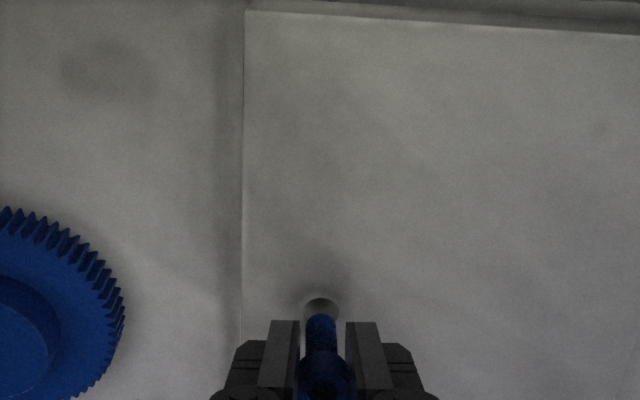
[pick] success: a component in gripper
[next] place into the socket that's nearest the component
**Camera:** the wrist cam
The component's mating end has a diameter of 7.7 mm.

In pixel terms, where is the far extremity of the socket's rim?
(320, 327)
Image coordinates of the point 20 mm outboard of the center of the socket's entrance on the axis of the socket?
(321, 367)
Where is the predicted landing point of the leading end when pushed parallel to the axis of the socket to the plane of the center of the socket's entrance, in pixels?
(320, 323)
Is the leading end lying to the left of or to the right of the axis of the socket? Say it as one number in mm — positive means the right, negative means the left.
0
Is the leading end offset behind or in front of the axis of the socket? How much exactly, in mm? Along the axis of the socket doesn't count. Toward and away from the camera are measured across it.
3 mm behind
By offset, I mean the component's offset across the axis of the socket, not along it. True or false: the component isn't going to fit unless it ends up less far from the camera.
True
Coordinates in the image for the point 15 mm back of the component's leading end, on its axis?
(321, 361)
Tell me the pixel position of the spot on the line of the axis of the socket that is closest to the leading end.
(320, 316)
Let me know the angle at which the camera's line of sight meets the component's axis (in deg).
34
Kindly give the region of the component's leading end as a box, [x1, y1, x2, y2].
[305, 312, 336, 338]
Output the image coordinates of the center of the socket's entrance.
(320, 313)
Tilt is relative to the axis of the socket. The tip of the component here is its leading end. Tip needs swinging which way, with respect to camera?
Toward the camera.
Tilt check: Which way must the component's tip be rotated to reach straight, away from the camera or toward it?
The tip must be rotated 5° toward the camera.
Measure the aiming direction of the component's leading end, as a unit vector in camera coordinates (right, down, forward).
[-0.02, -0.39, 0.92]
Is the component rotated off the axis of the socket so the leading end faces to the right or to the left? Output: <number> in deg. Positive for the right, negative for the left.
-1
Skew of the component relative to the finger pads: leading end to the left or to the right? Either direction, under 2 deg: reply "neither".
neither
